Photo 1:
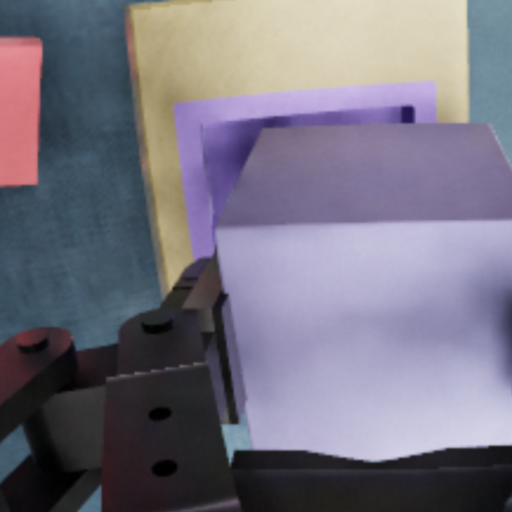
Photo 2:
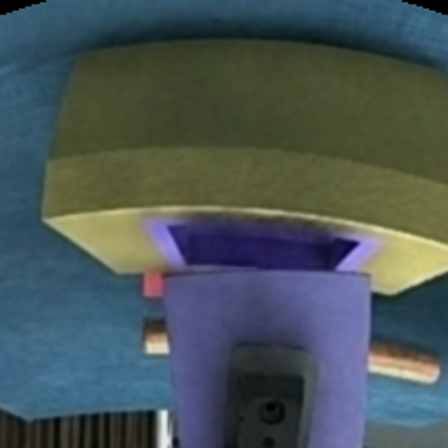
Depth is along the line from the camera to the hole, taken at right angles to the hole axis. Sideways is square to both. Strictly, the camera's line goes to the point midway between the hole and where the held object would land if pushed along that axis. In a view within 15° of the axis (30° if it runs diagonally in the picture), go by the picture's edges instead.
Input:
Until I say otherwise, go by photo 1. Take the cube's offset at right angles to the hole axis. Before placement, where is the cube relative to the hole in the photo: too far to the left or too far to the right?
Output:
It's too far to the right.
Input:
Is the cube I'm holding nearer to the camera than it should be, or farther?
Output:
It's farther than it should be.
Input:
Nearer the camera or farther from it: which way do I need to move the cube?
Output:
Nearer the camera.
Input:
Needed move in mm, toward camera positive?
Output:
5.8 mm
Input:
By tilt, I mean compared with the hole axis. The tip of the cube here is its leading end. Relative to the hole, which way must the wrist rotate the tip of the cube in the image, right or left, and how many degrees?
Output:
Left, 13 degrees
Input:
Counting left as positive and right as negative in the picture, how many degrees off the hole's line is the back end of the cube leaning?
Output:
13°
